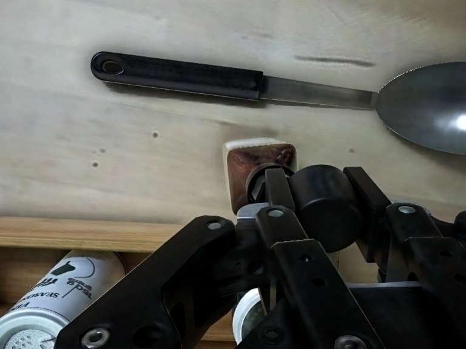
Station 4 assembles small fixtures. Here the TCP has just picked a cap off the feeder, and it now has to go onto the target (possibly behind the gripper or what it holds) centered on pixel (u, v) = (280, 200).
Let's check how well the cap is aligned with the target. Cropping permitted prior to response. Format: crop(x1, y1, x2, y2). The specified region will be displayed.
crop(210, 100, 390, 280)
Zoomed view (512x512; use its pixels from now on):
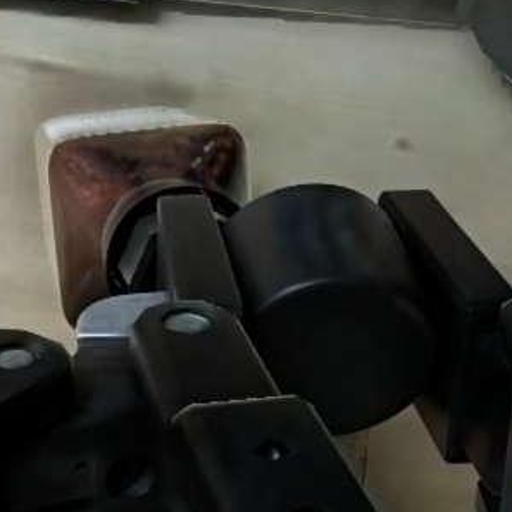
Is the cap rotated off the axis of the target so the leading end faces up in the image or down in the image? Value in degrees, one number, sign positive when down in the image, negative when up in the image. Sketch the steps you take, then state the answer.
Leading end at (302, 262)
20 mm back along its center line: (333, 363)
If it were straight, that would be at (345, 292)
The difference has a component of 75.8 px down in the image
At about 8.11 px/mm, that's 75.8 / 8.11 = 9.3 mm
Its back end leans asin(9.3 / 20) = 28° that way, so its leading end points up in the image
Answer: -28
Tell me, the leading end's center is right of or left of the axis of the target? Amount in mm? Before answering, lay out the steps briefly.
Leading end at (302, 262), target at (201, 285)
Gap along the axis ≈ 14.7 mm
Pushed straight on, it lands at (276, 244)
Its miss has a component of 74.8 px right
Scale that way ≈ 6.67 px/mm
Offset = 74.8 / 6.67 = 11.2 mm
Answer: right, 11.2 mm
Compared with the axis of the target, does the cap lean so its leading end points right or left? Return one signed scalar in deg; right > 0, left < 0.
1
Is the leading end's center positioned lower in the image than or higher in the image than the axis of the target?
higher
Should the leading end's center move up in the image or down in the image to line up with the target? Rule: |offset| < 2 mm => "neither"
down
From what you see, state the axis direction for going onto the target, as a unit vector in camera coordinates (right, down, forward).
[-0.06, -0.14, 0.99]
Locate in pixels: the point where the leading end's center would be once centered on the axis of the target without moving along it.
(219, 307)
